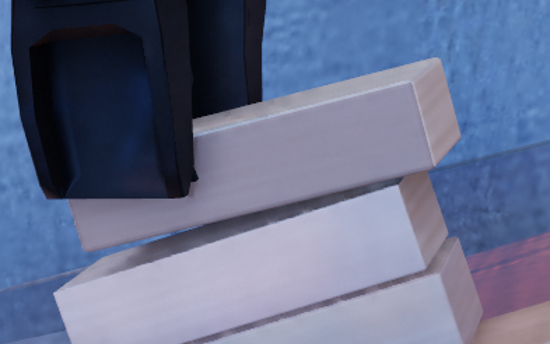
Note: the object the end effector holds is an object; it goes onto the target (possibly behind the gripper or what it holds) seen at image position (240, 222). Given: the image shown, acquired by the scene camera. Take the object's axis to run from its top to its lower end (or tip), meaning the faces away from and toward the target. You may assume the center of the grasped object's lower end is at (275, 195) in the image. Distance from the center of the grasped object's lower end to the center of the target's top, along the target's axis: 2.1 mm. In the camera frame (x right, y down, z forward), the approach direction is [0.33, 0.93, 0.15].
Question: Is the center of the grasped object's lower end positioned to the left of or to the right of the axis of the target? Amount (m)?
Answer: 0.0070 m right

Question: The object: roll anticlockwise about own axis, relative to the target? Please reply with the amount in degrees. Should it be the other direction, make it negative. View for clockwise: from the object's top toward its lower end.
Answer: -2

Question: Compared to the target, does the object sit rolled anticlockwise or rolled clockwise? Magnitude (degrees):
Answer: 2 deg clockwise

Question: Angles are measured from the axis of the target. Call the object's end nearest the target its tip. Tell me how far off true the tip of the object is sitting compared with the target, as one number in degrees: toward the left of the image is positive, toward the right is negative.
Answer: 4°

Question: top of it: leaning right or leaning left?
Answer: right

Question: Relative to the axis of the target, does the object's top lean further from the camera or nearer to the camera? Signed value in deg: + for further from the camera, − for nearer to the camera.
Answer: -1

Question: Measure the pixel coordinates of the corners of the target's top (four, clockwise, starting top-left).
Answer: (49, 294), (99, 255), (423, 152), (398, 184)

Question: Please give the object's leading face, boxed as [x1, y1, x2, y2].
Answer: [81, 138, 463, 254]

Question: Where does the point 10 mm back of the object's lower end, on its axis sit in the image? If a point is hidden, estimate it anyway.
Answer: (259, 138)

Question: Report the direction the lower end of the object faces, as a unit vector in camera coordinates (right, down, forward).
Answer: [0.27, 0.95, 0.16]

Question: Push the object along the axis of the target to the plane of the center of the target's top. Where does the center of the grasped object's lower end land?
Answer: (279, 207)
